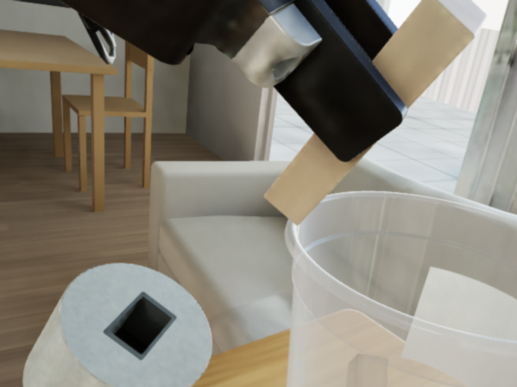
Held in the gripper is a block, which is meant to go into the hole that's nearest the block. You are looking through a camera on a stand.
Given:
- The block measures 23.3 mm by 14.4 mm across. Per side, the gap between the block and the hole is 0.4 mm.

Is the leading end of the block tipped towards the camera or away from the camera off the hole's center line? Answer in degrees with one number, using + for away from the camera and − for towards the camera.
10
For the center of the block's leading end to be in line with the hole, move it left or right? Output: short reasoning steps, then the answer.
Leading end at (294, 195), hole at (142, 324)
Gap along the axis ≈ 83.6 mm
Pushed straight in, it lands at (181, 333)
Its miss has a component of 36.9 px right
Scale that way ≈ 2.49 px/mm
Offset = 36.9 / 2.49 = 14.8 mm
Final answer: Left
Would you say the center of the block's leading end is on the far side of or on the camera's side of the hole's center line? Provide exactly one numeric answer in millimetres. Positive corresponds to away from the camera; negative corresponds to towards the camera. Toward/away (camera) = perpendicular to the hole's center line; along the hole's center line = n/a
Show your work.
Leading end at (294, 195), hole at (142, 324)
Gap along the axis ≈ 83.6 mm
Pushed straight in, it lands at (181, 333)
Its miss has a component of 15.3 px away from the camera
Scale that way ≈ 1.91 px/mm
Offset = 15.3 / 1.91 = 8.0 mm
Final answer: 8.0
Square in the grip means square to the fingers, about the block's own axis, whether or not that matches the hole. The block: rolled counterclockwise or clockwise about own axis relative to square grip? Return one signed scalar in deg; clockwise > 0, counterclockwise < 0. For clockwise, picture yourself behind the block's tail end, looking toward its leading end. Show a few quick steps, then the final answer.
Across its leading end, its midline runs from (278, 180) to (311, 209)
Square in the fingers, that would run from (277, 180) to (311, 209)
So it's rolled about 2° clockwise
Final answer: 2
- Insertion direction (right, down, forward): [-0.57, 0.63, 0.52]
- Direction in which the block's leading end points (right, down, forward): [-0.54, 0.53, 0.65]
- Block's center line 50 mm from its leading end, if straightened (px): (394, 72)
